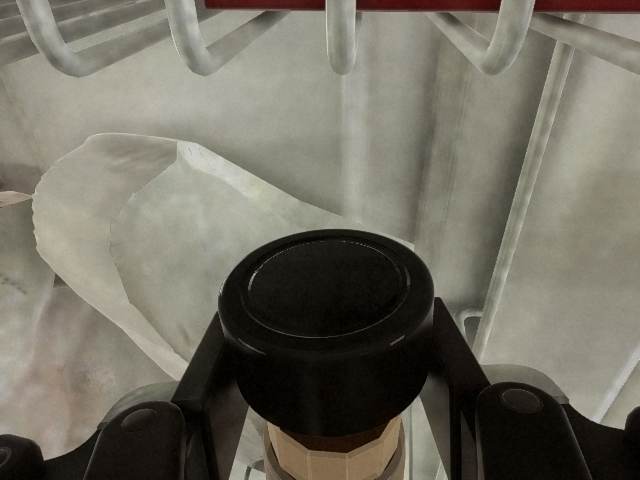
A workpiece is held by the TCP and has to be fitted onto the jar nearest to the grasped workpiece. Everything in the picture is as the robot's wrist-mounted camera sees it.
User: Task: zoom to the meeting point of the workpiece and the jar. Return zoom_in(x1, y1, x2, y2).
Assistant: zoom_in(120, 160, 440, 480)
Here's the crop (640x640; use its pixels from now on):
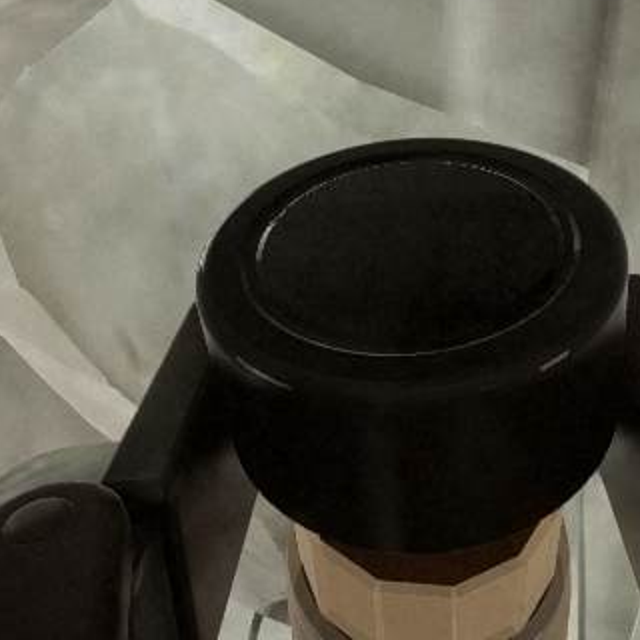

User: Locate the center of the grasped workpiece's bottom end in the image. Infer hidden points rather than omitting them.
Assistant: [422, 380]

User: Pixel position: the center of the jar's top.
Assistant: [427, 462]

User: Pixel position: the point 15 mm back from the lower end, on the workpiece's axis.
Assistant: [412, 277]

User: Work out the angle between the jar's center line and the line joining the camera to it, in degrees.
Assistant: 36

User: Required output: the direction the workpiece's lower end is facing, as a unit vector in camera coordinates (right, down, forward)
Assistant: [0.08, 0.86, 0.50]

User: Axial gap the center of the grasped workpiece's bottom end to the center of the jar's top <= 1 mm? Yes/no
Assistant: No

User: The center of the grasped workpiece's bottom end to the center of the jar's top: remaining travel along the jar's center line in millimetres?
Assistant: 24.6 mm

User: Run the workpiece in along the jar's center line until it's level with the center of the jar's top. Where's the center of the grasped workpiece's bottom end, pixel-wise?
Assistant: [422, 509]

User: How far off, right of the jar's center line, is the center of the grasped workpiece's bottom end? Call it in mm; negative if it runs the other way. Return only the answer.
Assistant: -0.6

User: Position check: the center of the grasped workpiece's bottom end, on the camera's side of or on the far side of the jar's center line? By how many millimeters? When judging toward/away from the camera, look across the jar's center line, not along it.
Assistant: 7.2 mm to the camera's side

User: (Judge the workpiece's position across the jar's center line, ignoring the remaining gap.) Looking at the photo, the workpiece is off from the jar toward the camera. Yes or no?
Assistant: Yes

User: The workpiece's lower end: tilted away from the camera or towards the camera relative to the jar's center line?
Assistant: Towards

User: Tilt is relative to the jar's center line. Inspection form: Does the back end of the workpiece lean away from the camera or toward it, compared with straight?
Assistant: The back end leans 3° away from the camera.
